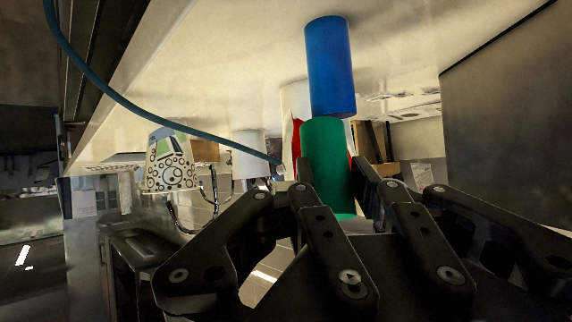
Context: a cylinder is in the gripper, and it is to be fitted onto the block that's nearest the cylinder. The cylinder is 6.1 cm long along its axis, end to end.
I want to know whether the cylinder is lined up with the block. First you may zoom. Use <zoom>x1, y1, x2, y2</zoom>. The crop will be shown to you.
<zoom>270, 100, 400, 230</zoom>
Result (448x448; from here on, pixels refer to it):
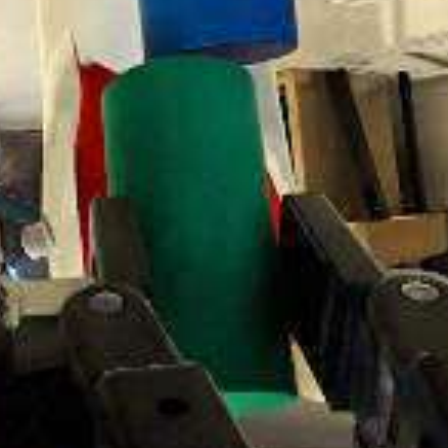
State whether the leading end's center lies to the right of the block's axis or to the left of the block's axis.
Left
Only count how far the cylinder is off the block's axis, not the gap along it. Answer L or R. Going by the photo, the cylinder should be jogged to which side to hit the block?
R
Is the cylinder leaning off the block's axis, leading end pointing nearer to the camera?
No
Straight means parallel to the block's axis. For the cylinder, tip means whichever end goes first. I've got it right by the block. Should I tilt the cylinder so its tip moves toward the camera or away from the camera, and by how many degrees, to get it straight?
Tip toward the camera, 20°
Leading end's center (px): (177, 91)
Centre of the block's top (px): (220, 58)
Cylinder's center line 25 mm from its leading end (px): (190, 212)
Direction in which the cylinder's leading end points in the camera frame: [-0.05, -0.93, 0.35]
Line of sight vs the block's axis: 81°
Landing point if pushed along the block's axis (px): (174, 63)
